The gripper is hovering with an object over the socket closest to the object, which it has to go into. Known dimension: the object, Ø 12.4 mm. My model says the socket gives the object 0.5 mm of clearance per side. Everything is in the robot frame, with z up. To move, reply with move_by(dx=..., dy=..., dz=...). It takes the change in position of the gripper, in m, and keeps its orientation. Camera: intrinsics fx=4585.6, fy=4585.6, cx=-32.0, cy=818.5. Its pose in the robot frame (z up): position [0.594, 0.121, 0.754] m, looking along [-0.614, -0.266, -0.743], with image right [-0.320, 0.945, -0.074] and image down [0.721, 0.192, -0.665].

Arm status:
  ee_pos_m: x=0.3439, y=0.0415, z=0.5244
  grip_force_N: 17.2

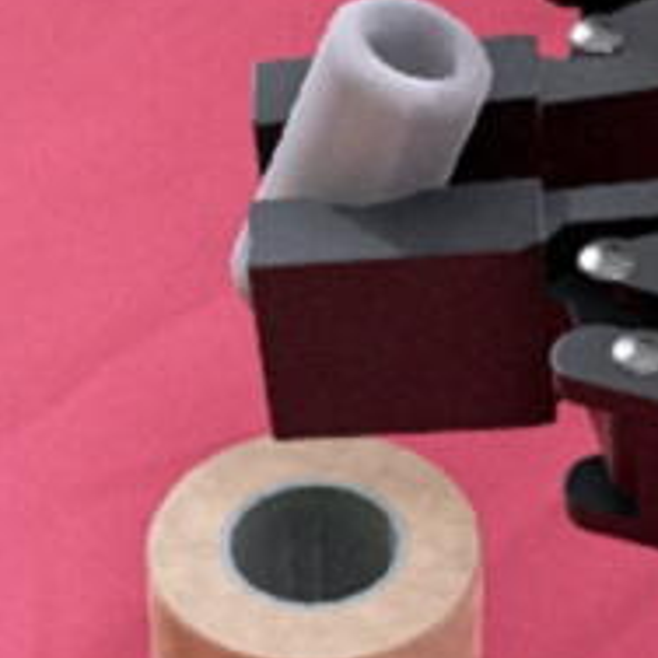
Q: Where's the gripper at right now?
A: x=0.3439, y=0.0415, z=0.5244

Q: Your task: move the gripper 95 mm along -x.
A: move_by(dx=-0.0950, dy=0.0000, dz=0.0000)

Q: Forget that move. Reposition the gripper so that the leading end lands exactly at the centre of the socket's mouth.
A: move_by(dx=0.0024, dy=0.0008, dz=-0.0244)
